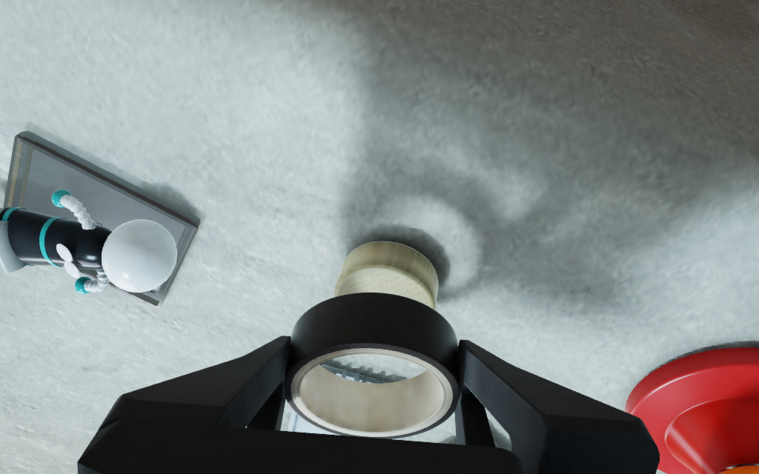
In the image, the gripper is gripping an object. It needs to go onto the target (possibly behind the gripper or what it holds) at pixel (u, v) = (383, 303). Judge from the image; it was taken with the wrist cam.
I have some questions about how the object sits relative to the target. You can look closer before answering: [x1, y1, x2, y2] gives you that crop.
[260, 190, 520, 450]
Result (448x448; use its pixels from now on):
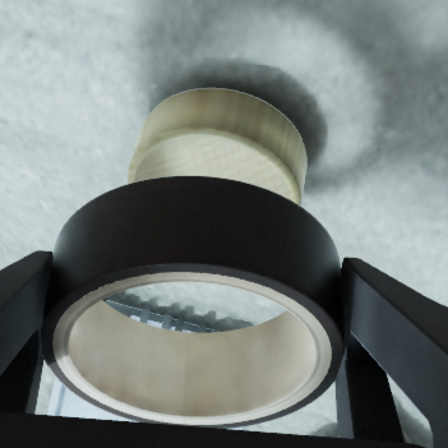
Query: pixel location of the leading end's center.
[196, 268]
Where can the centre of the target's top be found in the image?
[212, 195]
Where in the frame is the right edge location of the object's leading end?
[336, 284]
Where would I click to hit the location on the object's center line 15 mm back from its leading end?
[192, 344]
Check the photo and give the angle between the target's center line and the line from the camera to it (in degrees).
47°
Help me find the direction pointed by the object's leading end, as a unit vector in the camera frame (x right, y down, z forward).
[0.04, -0.70, 0.72]
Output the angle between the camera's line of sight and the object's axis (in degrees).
54°
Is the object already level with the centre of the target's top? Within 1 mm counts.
No
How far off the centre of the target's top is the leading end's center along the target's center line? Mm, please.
17.0 mm
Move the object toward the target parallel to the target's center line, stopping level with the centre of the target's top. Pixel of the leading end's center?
[213, 196]
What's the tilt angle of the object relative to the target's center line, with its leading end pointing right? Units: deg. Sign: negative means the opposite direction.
-8
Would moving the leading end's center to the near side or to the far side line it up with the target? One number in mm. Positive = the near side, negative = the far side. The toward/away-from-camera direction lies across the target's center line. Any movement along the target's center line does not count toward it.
0.2
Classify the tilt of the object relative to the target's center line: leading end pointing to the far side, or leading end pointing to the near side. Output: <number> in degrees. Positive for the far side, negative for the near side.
-3
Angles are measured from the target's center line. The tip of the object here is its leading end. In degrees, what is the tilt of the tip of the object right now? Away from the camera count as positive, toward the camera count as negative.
-3°
